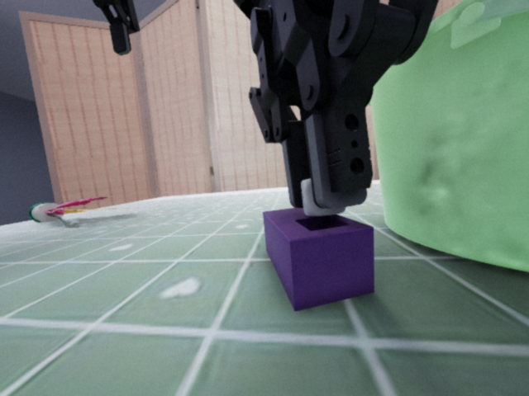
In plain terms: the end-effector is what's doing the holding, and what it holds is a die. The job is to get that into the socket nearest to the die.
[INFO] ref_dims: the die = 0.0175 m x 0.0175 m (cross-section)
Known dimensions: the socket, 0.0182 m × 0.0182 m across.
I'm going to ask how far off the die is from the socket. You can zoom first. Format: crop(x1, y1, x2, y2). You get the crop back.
crop(260, 160, 380, 280)
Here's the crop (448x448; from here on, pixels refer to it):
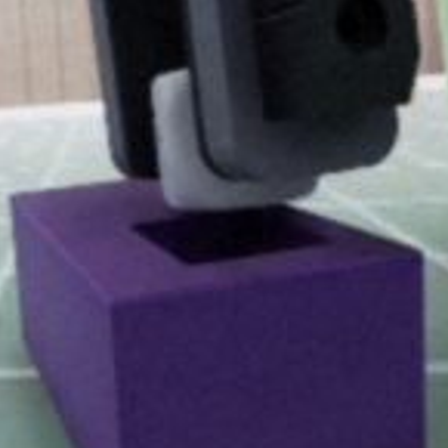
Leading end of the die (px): (236,201)
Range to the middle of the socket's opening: 8.1 cm
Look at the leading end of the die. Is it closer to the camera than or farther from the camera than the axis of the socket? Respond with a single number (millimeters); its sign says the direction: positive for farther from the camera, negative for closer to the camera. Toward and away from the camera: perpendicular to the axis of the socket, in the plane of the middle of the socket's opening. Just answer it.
6
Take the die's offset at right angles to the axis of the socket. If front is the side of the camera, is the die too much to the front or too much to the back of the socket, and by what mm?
Too much to the back, 6 mm.
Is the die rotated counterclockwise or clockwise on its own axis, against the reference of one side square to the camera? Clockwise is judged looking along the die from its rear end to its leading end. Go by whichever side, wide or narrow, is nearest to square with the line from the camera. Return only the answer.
Counterclockwise
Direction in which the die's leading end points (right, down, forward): [0.12, 0.99, -0.01]
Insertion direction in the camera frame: [0.09, 0.99, 0.13]
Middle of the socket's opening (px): (223,232)
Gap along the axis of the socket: 2 mm
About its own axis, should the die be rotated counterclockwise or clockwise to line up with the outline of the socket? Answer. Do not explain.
Counterclockwise
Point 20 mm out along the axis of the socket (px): (215,69)
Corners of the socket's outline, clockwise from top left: (126,225), (249,207), (340,242), (188,266)
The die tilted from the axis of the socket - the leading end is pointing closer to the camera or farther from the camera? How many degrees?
Closer, 7 degrees
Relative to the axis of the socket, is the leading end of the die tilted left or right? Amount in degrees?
Right, 4 degrees
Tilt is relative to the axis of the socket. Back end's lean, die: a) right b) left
b
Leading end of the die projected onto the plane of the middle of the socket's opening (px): (237,219)
